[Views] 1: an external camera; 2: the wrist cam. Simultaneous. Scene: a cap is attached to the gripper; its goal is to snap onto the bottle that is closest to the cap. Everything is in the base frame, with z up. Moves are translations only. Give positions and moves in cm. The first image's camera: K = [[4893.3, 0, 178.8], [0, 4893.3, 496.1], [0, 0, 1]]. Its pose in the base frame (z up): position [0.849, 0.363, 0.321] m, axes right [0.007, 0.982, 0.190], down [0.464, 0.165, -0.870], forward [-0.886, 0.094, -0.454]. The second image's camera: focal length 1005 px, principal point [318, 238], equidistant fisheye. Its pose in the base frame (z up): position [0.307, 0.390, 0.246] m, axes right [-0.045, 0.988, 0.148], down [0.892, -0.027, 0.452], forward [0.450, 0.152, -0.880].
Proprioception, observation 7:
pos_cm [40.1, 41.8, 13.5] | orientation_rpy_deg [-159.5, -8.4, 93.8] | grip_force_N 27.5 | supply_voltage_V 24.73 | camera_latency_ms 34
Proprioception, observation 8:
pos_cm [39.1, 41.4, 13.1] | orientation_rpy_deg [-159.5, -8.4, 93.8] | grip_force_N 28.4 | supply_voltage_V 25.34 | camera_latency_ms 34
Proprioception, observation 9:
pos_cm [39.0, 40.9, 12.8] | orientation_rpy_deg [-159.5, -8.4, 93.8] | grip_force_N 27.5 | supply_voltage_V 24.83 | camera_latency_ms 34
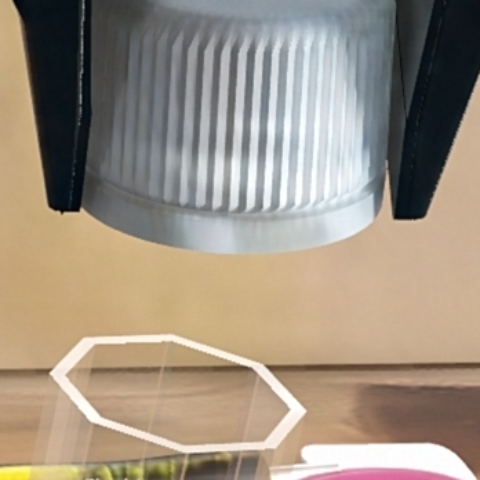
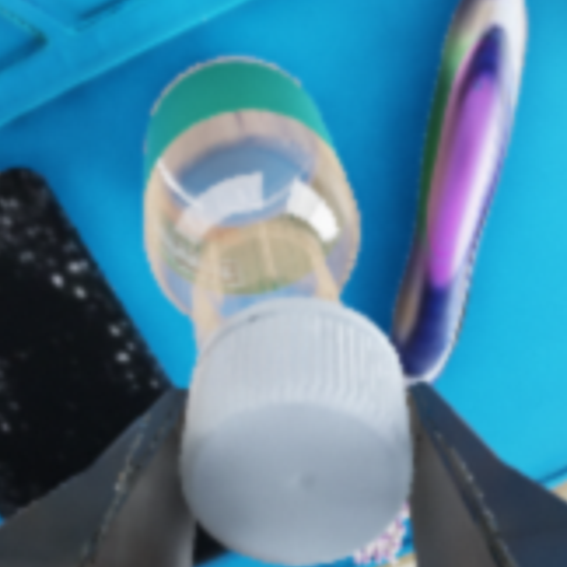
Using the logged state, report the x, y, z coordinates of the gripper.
[39.0, 40.9, 12.8]

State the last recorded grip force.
27.5 N
